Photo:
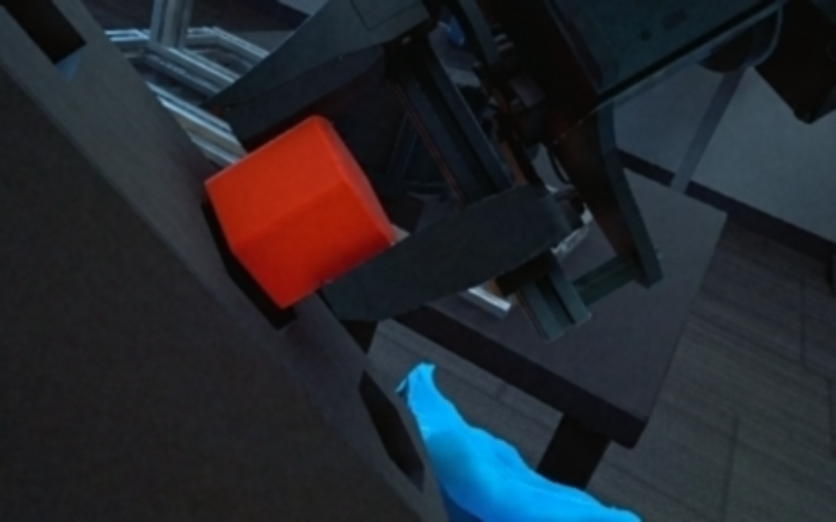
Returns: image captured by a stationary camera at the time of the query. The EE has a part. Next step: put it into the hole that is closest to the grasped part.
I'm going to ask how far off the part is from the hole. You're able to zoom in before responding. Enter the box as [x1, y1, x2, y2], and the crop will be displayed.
[110, 130, 400, 420]
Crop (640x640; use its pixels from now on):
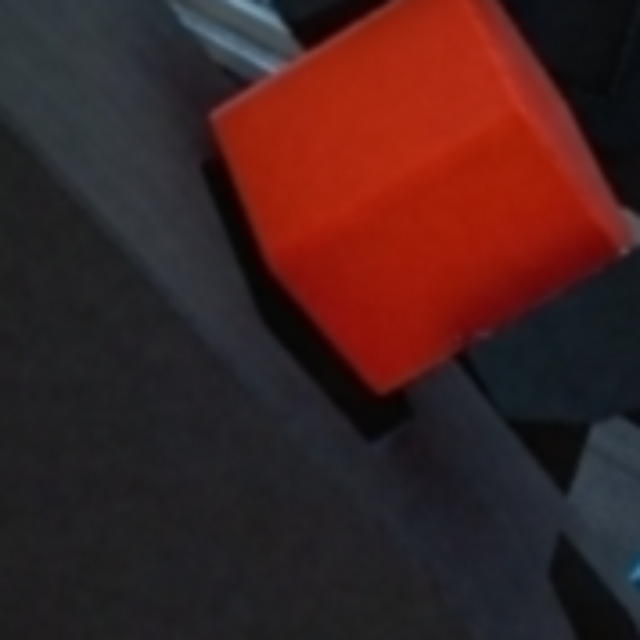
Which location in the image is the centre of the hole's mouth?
(311, 294)
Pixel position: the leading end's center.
(315, 245)
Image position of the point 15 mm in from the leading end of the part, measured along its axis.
(446, 167)
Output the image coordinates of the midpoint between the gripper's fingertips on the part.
(356, 214)
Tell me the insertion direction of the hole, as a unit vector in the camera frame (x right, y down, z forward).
[-0.86, 0.51, 0.08]
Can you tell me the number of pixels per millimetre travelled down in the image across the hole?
10.5
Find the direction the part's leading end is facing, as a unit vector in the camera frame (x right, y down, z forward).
[-0.86, 0.50, 0.10]
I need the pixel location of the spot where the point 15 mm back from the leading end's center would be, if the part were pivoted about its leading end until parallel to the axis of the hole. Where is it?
(445, 165)
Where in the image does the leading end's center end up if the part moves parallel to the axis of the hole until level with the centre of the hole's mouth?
(295, 257)
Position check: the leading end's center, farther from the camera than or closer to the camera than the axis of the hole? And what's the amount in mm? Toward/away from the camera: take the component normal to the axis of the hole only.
2 mm farther
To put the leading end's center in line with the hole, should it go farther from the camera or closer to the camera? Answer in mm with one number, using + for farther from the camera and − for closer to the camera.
-2
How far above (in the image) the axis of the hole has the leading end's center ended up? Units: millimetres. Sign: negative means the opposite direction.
4
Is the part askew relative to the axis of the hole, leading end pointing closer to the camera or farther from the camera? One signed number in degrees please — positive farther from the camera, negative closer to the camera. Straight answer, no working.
1
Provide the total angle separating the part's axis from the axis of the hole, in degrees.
1
